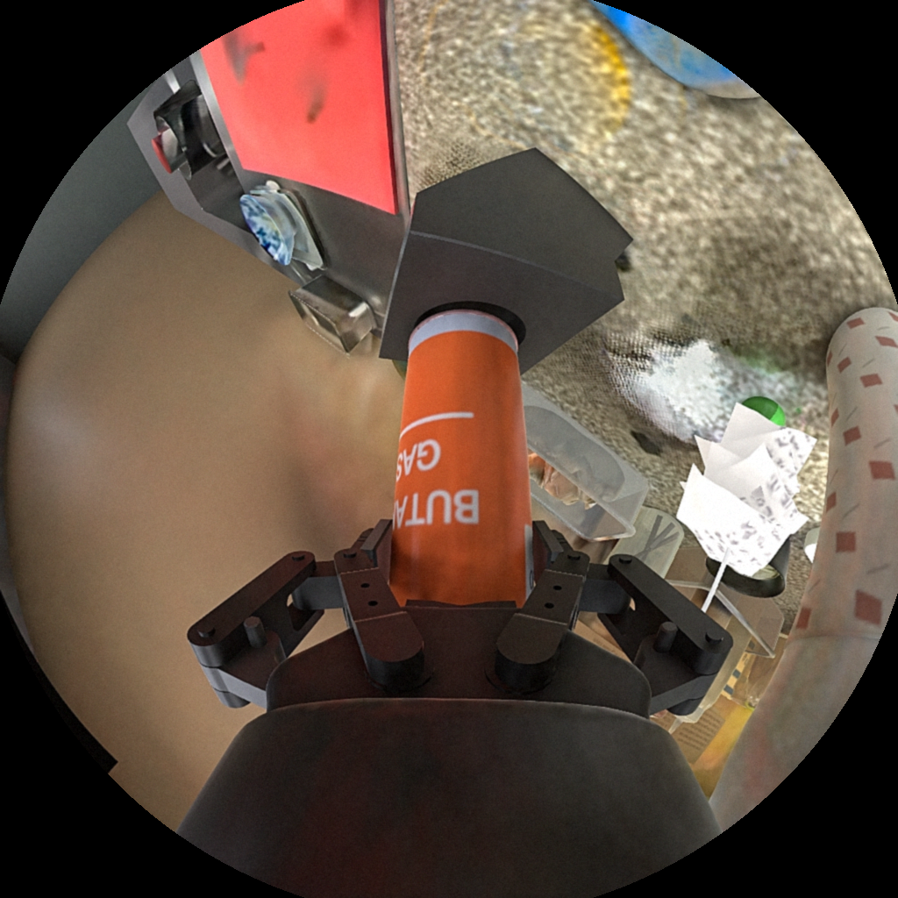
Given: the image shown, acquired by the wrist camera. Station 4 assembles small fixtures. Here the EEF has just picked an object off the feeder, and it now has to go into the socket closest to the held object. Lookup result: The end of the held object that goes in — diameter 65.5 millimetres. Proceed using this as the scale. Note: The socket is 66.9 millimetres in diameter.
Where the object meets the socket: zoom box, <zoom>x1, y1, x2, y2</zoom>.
<zoom>210, 250, 640, 680</zoom>
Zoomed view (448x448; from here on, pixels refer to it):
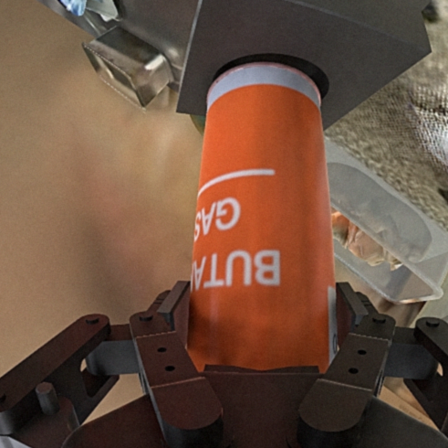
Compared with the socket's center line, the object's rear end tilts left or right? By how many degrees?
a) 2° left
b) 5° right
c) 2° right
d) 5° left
c
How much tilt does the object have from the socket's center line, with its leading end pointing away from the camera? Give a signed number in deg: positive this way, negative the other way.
+14
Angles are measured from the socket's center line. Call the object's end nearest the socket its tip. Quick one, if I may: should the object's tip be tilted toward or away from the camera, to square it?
Toward
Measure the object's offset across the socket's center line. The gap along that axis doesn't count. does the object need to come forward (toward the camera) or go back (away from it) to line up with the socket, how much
forward, 5.1 mm
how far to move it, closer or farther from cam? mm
closer, 5.1 mm
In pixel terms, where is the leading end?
(263, 102)
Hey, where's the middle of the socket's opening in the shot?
(270, 87)
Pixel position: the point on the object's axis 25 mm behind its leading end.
(263, 137)
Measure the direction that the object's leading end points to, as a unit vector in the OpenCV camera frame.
[0.02, -0.91, 0.41]
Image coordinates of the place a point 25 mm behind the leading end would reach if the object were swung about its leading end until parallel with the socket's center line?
(262, 142)
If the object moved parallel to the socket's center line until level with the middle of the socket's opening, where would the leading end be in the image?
(264, 91)
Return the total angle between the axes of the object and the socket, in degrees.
14
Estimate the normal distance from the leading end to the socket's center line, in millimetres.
6.4
